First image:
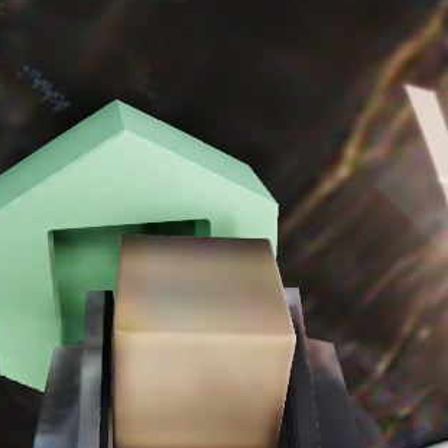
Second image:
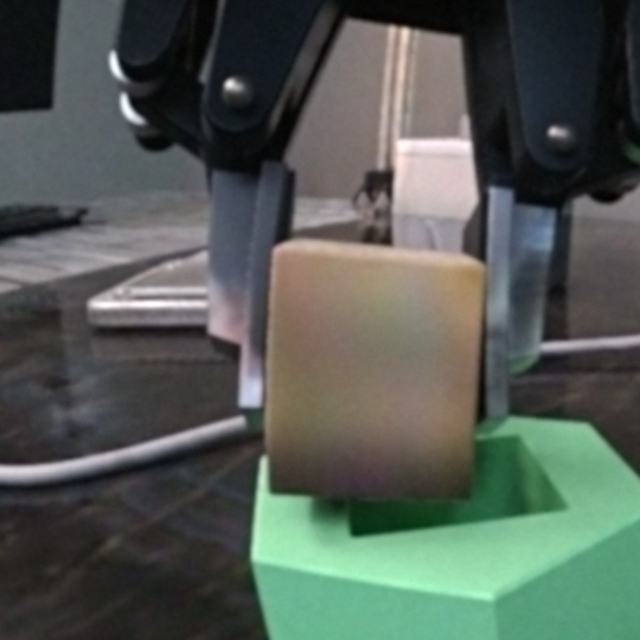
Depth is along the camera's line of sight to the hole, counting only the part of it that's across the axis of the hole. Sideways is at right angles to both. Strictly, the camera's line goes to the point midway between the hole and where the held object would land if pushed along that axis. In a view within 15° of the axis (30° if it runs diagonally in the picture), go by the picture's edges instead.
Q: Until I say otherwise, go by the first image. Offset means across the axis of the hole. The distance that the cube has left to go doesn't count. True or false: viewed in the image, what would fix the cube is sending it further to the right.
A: False

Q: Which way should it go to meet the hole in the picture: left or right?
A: Left

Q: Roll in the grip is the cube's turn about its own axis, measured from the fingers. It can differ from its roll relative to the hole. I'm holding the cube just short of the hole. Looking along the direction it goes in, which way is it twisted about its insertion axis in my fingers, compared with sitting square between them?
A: Clockwise

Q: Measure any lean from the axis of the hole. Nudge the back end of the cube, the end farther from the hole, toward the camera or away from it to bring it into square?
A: Toward the camera

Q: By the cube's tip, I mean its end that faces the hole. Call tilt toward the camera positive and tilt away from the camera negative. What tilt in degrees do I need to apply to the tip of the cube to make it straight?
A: -4°

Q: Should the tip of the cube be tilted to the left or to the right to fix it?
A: The tip should be tilted to the left.

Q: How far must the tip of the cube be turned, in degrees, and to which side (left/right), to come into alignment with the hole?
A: 8 degrees, left

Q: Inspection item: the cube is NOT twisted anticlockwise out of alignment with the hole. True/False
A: True

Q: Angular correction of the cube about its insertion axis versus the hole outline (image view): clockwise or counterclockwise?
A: counterclockwise
